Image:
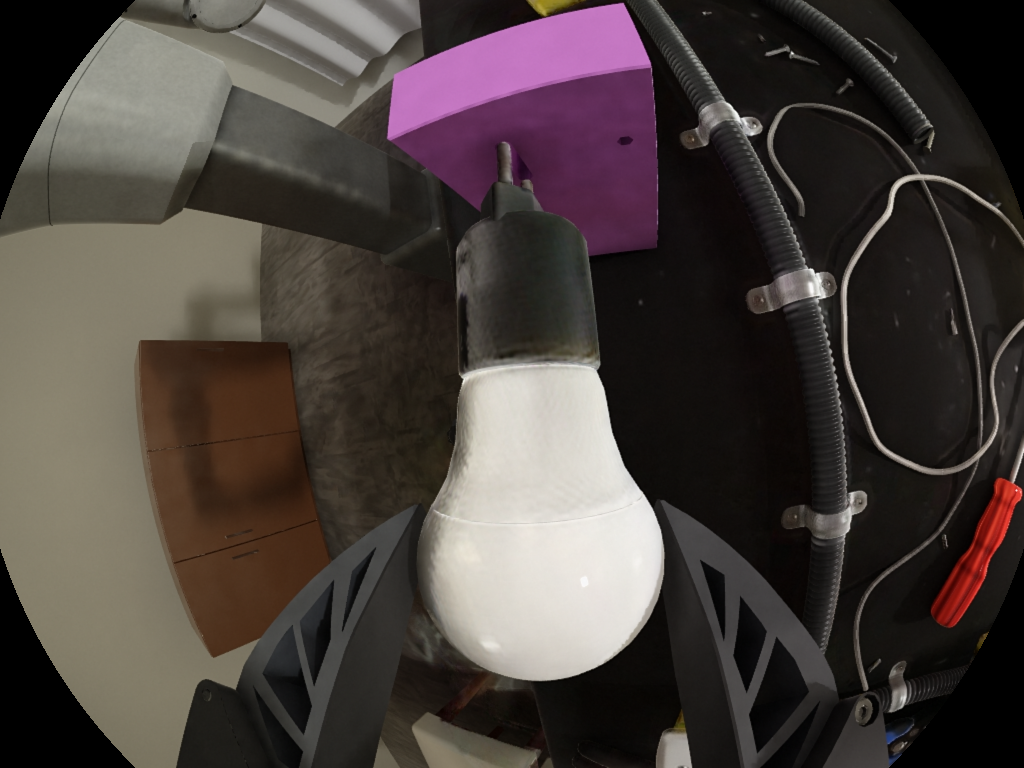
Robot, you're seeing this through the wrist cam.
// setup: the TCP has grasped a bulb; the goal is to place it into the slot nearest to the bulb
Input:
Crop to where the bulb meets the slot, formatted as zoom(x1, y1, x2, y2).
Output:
zoom(240, 10, 660, 430)
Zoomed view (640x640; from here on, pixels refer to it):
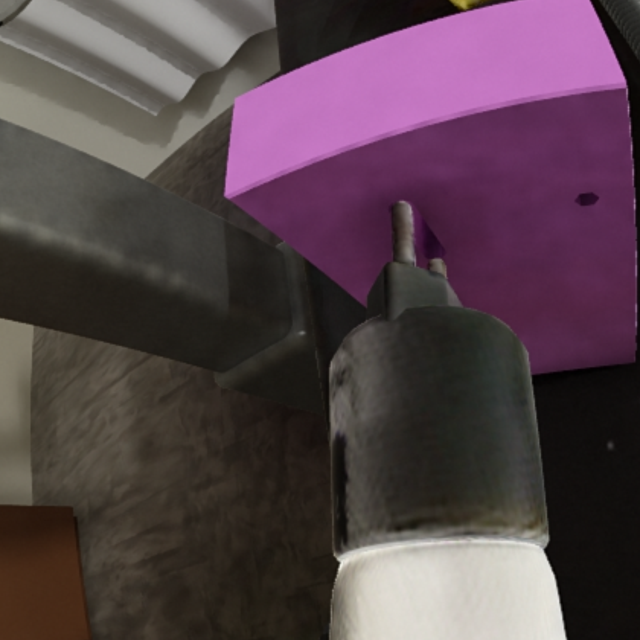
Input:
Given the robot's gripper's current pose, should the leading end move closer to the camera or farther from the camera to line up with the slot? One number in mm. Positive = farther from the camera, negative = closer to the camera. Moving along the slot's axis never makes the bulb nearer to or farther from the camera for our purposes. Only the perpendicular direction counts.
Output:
3
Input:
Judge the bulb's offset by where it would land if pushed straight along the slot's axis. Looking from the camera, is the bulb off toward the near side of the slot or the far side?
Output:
Near side
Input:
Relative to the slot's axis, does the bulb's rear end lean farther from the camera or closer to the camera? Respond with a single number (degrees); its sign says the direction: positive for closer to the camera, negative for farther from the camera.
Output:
8
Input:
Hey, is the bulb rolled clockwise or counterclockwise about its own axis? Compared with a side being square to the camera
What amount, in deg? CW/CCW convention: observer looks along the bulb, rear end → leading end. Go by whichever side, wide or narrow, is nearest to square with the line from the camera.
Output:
counterclockwise, 18 degrees
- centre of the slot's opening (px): (419, 232)
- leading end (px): (419, 235)
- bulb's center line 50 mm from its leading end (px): (438, 477)
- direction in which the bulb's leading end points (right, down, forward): [-0.06, -0.99, 0.13]
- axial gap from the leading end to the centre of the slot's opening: 3 mm
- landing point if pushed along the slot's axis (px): (418, 224)
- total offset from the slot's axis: 3 mm
